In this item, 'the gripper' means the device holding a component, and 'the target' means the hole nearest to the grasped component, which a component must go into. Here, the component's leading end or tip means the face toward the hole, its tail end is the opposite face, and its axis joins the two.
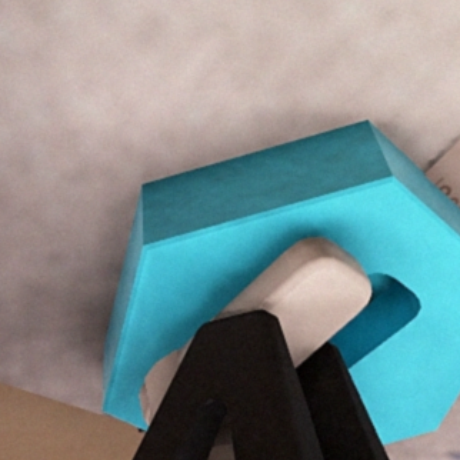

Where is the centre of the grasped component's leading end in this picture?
[246, 328]
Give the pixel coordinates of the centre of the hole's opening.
[313, 354]
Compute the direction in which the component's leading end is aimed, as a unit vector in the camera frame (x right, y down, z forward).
[-0.31, -0.60, 0.74]
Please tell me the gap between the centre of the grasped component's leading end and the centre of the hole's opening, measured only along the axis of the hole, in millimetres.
6 mm
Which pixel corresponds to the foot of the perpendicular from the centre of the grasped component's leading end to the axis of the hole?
[319, 376]
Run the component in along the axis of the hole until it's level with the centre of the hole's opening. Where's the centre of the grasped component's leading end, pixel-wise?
[242, 305]
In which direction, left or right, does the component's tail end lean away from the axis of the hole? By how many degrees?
right, 8 degrees
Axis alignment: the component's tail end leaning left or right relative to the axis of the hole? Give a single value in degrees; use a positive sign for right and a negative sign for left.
8
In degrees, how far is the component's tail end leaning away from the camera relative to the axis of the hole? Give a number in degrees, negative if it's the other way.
1
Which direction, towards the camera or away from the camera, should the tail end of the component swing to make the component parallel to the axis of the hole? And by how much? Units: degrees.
towards, 1 degree
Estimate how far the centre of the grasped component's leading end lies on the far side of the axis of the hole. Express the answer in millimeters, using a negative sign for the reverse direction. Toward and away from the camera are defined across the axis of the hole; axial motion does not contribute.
-17
